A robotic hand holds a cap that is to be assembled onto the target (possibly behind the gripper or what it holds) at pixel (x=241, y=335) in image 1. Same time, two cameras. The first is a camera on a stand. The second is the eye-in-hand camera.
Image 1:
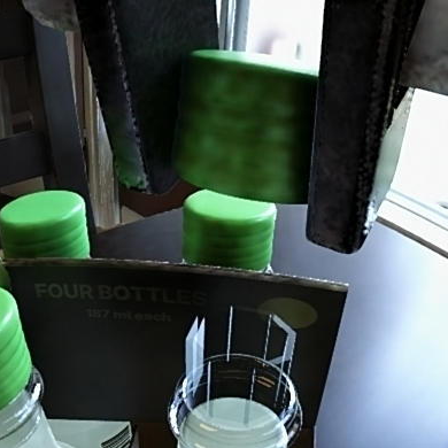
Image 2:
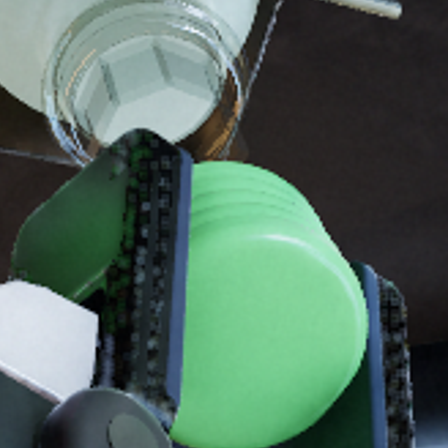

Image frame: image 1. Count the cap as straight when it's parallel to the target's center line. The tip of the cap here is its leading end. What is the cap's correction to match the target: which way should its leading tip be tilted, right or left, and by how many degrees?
Right, 4 degrees

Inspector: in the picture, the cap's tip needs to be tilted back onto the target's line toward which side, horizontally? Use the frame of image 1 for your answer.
Right

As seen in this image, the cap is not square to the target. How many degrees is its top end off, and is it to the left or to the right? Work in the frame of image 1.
4 degrees, to the right

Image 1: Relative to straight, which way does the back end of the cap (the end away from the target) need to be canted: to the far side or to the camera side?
Camera side

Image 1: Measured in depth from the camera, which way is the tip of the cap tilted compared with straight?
Toward the camera

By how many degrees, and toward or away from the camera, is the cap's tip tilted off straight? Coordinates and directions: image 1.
2 degrees, toward the camera.
